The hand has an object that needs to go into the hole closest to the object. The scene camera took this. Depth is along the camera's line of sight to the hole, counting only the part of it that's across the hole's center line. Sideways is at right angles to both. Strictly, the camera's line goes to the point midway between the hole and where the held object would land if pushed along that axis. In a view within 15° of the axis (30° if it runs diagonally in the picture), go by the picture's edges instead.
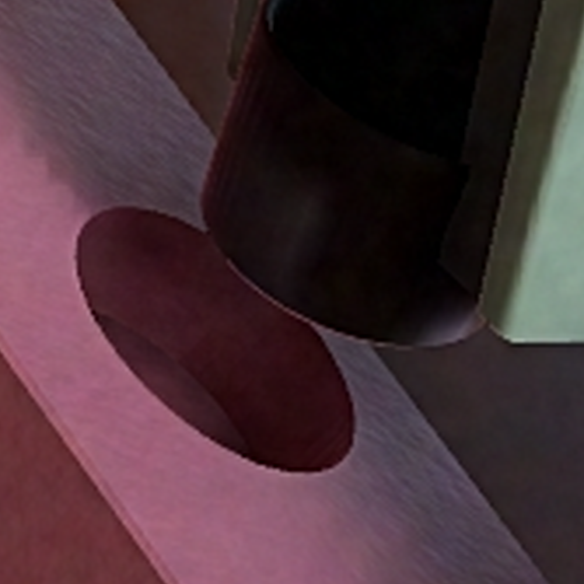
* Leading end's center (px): [342, 257]
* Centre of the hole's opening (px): [216, 338]
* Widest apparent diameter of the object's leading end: 315 px
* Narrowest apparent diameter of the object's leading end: 157 px
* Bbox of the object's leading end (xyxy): [194, 161, 489, 356]
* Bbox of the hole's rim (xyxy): [75, 206, 355, 473]
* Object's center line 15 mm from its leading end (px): [412, 108]
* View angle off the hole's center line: 62°
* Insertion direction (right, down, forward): [-0.57, 0.66, 0.49]
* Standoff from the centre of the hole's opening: 0.0108 m
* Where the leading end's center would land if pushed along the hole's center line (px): [260, 344]
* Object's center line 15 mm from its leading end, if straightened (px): [459, 133]

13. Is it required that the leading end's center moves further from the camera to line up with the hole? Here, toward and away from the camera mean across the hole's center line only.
No

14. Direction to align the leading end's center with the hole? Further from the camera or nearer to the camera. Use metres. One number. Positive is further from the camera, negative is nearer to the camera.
-0.0044

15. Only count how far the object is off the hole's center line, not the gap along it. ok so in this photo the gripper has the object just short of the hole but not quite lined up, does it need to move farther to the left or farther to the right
farther to the left

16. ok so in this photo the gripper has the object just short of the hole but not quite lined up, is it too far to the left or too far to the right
too far to the right

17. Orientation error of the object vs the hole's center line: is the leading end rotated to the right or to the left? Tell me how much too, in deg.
Right, 16°

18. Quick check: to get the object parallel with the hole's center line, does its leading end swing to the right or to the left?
Left
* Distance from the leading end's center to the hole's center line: 0.0053 m
